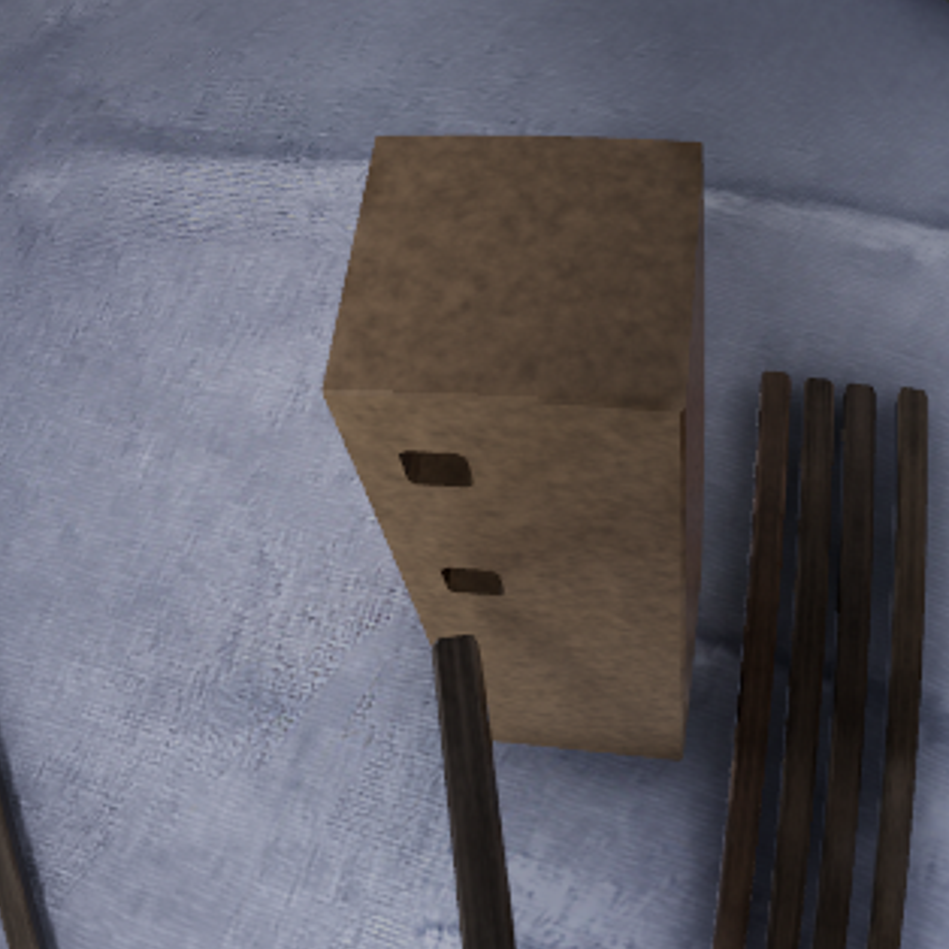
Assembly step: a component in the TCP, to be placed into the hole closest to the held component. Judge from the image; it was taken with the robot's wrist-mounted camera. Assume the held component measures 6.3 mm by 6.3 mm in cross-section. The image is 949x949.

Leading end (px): (455, 644)
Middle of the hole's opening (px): (473, 581)
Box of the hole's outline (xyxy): [439, 566, 505, 596]
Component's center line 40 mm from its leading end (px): (485, 910)
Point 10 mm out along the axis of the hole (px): (463, 646)
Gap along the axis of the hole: 13.1 mm
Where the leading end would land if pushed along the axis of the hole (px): (468, 556)
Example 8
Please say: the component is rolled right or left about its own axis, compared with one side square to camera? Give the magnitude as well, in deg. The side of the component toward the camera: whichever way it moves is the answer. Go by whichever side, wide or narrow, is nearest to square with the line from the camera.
Unclear from this view: somewhere between 27.0° left and 3.0° right. A closer look or another angle would help.
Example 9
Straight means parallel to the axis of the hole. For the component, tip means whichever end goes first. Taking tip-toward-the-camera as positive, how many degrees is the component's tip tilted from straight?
-17.5 degrees
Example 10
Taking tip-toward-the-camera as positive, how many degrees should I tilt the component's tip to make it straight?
17.5 degrees
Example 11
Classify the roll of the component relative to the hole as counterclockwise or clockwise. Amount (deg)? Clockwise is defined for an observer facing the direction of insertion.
Hard to tell from this view: probably between 11.0° clockwise and 19.0° counterclockwise. A closer look or another angle would help.
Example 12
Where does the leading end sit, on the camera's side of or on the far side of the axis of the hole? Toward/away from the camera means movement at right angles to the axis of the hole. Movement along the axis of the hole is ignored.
Camera's side
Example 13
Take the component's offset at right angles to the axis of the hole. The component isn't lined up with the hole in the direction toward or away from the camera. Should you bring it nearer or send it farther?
Farther
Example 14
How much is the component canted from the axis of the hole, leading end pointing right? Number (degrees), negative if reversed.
-12.2
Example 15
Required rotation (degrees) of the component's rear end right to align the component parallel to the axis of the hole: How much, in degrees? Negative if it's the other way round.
-12.2
